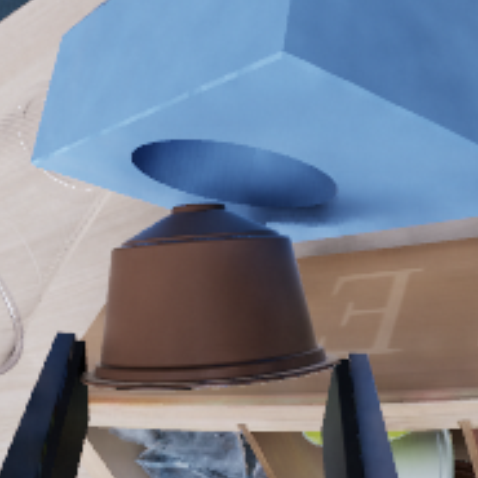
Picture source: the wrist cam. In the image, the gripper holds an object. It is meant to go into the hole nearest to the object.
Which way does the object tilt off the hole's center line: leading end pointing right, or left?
left

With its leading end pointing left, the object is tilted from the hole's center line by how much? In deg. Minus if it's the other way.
14

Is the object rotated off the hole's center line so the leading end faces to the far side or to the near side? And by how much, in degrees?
near side, 9 deg

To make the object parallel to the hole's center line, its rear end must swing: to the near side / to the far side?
near side

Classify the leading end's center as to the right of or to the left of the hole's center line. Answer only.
left

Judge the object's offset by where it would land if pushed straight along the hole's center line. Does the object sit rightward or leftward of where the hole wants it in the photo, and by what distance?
Leftward, 6.4 mm

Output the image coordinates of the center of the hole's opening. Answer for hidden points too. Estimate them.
[233, 176]

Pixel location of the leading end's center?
[198, 205]

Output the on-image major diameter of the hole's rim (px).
208 px

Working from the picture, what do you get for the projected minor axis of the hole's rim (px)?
59 px

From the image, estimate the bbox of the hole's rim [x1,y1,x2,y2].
[131, 139, 337, 207]

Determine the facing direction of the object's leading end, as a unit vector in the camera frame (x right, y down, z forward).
[-0.08, -0.99, 0.14]

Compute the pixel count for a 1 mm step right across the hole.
4.7

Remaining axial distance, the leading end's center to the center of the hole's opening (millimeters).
7.2 mm

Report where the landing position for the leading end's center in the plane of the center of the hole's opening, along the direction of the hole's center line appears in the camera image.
[203, 173]

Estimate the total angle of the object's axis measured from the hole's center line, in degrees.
17 deg
